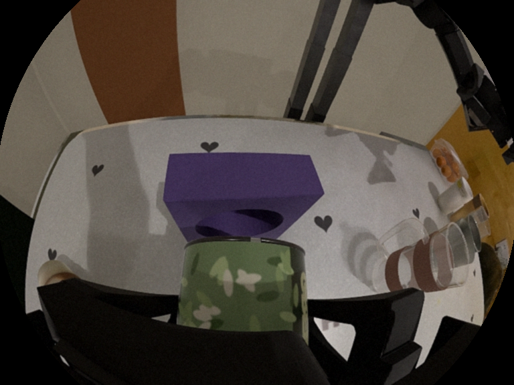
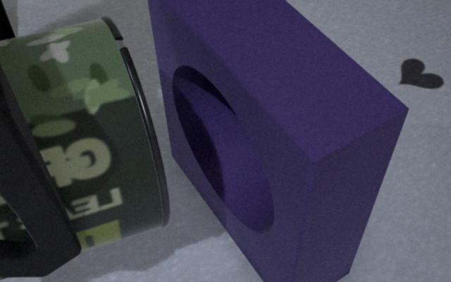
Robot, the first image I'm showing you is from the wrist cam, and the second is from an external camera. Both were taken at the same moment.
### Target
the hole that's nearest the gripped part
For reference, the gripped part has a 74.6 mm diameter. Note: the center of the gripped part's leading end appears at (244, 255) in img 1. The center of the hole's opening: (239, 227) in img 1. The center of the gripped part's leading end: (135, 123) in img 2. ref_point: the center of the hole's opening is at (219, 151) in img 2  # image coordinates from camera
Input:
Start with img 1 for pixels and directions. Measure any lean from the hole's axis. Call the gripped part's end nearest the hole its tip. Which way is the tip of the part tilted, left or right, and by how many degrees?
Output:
Right, 9 degrees

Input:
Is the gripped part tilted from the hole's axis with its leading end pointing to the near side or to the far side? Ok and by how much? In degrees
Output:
Far side, 5°

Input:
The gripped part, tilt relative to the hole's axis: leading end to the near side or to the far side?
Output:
Far side

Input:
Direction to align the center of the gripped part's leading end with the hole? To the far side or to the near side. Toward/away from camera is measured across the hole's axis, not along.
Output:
Far side

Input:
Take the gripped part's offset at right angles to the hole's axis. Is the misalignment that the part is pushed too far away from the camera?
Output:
No
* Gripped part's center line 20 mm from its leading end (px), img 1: (243, 287)
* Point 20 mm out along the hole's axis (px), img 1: (242, 250)
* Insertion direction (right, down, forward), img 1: [-0.15, -0.87, 0.47]
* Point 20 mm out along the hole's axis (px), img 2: (175, 173)
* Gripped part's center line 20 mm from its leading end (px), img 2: (77, 138)
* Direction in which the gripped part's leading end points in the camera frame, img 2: [0.92, -0.27, 0.27]
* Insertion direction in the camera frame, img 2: [0.84, -0.44, 0.32]
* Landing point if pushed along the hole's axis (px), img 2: (210, 87)
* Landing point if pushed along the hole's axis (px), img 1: (238, 211)

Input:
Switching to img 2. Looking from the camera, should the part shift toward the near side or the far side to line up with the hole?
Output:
Far side

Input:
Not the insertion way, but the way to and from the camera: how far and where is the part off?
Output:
24.0 mm too close to the camera
